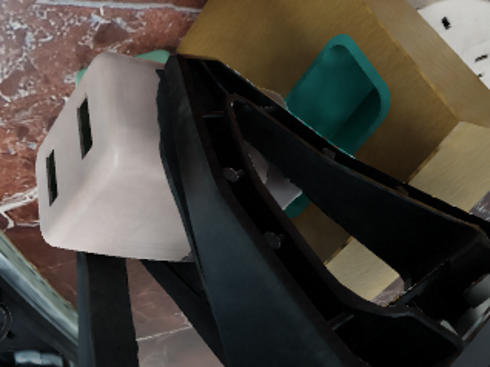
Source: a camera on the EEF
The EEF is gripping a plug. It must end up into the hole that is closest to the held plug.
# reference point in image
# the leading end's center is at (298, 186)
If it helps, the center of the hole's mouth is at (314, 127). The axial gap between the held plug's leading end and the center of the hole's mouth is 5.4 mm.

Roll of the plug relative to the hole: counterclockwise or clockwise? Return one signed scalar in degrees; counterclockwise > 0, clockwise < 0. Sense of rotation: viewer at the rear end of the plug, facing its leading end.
-7
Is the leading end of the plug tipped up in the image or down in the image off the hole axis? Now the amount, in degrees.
up, 1°
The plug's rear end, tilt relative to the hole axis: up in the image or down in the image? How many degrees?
down, 1°
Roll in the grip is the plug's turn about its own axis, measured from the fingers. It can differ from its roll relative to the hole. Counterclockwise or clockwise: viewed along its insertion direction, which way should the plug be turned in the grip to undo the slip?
It should be turned counterclockwise in the grip.
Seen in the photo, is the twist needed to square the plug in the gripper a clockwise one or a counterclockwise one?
It's a counterclockwise twist.
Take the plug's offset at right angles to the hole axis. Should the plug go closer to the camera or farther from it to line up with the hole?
Farther
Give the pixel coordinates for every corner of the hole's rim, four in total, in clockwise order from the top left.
(338, 35), (388, 105), (289, 217), (254, 143)
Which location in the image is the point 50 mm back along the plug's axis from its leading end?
(117, 161)
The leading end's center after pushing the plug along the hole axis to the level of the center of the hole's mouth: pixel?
(314, 188)
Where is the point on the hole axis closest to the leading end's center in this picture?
(299, 123)
